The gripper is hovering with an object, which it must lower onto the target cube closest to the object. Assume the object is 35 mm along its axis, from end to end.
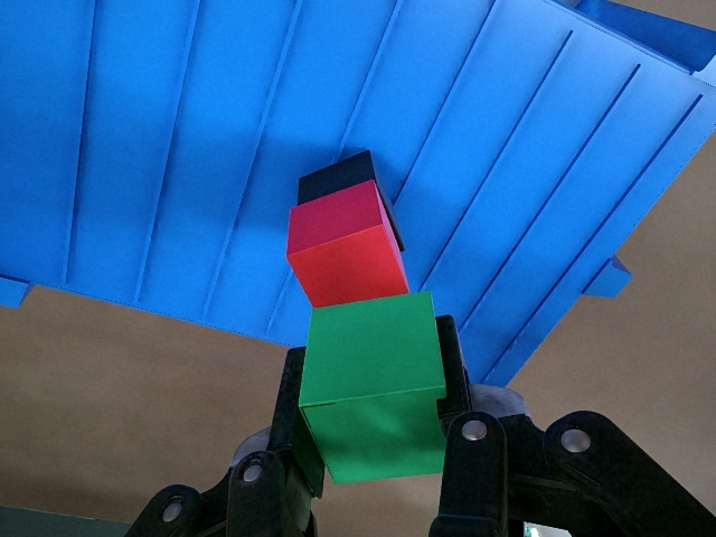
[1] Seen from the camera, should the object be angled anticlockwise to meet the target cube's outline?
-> Yes
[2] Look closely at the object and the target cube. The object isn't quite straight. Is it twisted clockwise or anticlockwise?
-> clockwise
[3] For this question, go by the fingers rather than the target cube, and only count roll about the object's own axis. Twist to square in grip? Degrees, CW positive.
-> -7°
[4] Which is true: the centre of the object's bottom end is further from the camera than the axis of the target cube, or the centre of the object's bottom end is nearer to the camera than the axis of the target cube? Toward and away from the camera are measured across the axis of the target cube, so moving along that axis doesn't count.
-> further
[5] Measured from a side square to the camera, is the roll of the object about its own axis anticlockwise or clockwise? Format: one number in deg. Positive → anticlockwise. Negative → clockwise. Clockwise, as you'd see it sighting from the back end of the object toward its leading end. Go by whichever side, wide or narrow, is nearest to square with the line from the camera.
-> 10
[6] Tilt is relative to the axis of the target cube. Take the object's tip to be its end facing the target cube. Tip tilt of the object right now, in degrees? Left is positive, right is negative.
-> -5°
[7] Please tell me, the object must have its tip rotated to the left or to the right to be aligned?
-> To the left.
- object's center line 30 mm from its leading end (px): [383, 423]
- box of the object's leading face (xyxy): [311, 289, 444, 385]
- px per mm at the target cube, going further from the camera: 2.3
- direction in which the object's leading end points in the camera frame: [0.02, -0.60, 0.80]
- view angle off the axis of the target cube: 36°
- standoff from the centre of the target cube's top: 3.1 cm
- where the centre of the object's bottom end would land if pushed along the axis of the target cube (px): [372, 282]
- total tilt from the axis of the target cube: 5°
